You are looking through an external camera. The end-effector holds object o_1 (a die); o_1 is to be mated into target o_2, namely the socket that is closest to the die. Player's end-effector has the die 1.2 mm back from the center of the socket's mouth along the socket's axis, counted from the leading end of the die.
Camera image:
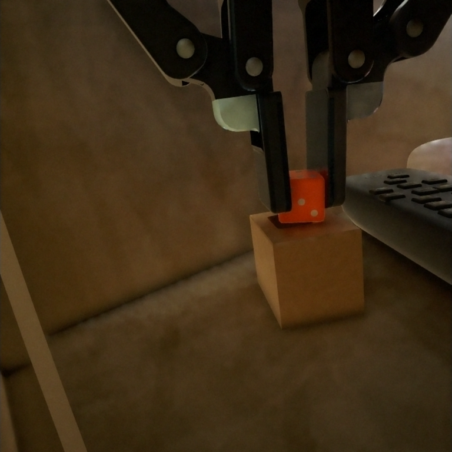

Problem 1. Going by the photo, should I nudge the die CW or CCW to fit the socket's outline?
Nudge it 14.2° CCW.
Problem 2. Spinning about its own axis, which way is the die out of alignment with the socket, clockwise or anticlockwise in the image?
It's out clockwise.
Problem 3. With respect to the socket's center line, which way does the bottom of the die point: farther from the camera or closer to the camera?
farther
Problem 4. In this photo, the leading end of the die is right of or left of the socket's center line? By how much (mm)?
right, 2 mm
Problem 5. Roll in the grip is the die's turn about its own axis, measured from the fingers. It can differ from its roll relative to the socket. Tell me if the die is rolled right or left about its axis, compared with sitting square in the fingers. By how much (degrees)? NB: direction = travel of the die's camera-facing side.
left, 13.0°
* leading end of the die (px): [300, 216]
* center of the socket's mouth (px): [295, 218]
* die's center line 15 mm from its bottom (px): [299, 174]
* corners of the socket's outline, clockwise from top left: [266, 216], [310, 209], [328, 220], [278, 229]
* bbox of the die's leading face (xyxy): [278, 208, 325, 224]
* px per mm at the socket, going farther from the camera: 0.8
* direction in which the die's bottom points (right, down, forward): [0.09, 0.93, 0.35]
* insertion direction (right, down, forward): [0.14, 0.95, 0.28]
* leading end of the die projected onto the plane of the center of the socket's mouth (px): [300, 219]
